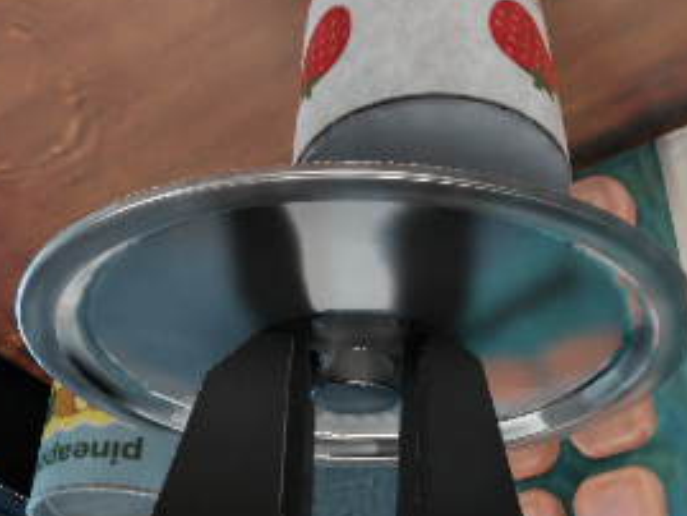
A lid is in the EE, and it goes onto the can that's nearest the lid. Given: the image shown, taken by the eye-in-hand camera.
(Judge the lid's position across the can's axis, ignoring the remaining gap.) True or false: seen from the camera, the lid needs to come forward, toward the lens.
True
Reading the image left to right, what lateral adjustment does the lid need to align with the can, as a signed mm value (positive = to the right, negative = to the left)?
+11.5 mm
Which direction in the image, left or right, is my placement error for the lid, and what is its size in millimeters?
Left, 11.5 mm
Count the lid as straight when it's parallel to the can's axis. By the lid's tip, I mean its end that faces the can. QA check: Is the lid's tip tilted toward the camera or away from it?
The tip is tilted 6° toward the camera.
